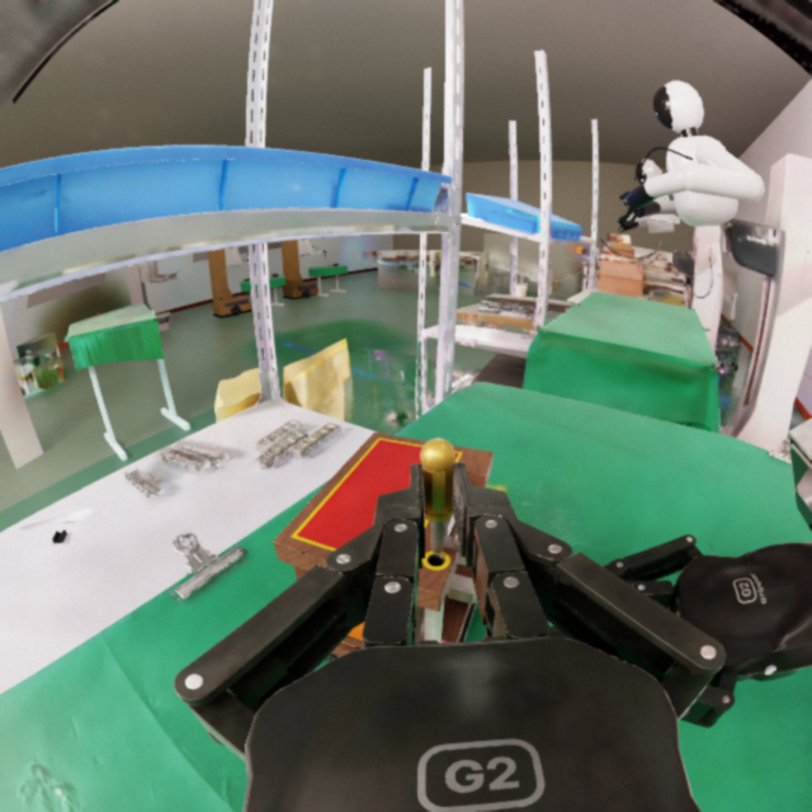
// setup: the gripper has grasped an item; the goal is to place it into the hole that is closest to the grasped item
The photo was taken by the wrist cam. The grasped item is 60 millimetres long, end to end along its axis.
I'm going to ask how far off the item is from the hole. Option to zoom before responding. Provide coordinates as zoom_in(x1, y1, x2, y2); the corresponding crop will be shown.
zoom_in(380, 480, 510, 610)
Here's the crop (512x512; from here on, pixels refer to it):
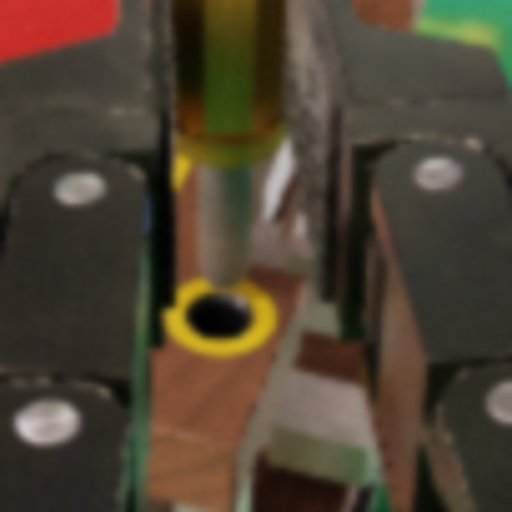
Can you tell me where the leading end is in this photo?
(223, 280)
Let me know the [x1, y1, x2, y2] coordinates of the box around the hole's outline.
[189, 293, 250, 337]
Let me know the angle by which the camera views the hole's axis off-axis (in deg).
43°
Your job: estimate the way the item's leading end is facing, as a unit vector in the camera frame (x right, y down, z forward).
[0.04, 0.91, 0.41]
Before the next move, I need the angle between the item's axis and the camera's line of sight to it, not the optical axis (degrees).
45°
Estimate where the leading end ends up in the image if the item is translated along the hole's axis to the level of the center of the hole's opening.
(223, 290)
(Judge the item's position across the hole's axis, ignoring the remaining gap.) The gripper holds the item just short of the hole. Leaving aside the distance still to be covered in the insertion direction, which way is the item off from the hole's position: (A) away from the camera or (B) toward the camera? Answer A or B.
A
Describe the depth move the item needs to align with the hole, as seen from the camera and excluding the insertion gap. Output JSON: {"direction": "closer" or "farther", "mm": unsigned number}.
{"direction": "closer", "mm": 4.2}
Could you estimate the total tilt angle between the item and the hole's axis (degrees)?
1°
